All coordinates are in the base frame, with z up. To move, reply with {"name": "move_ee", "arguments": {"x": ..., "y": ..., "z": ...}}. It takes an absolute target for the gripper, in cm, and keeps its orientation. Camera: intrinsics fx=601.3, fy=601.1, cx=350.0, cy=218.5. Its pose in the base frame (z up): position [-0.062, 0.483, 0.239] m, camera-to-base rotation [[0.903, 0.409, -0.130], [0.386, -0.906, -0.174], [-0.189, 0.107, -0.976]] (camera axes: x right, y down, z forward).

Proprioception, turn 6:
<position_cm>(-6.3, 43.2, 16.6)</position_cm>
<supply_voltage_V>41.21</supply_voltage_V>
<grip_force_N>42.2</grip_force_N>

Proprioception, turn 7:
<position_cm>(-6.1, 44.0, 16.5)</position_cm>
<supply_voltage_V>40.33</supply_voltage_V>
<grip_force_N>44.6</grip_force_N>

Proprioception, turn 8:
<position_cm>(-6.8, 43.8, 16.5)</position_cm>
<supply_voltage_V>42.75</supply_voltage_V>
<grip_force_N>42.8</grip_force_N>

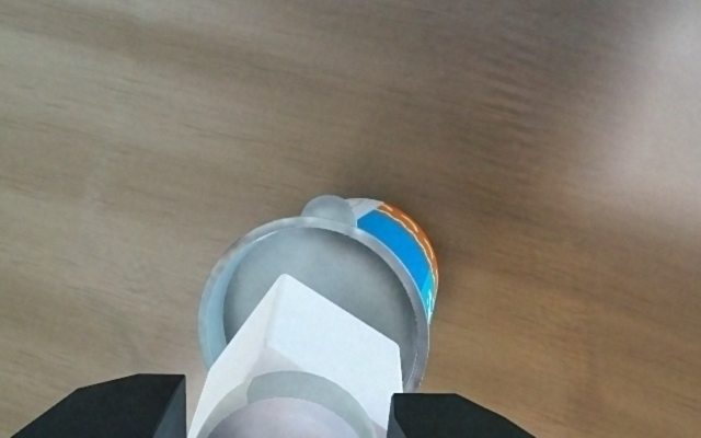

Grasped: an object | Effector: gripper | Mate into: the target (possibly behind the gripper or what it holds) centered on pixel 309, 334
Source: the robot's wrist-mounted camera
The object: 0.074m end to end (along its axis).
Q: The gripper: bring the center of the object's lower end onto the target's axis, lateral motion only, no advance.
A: {"name": "move_ee", "arguments": {"x": -7.2, "y": 43.8, "z": 16.5}}

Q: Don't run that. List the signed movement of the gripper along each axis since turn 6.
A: (-0.5, 0.6, -0.1)

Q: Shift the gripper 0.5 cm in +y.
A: {"name": "move_ee", "arguments": {"x": -6.8, "y": 44.3, "z": 16.5}}
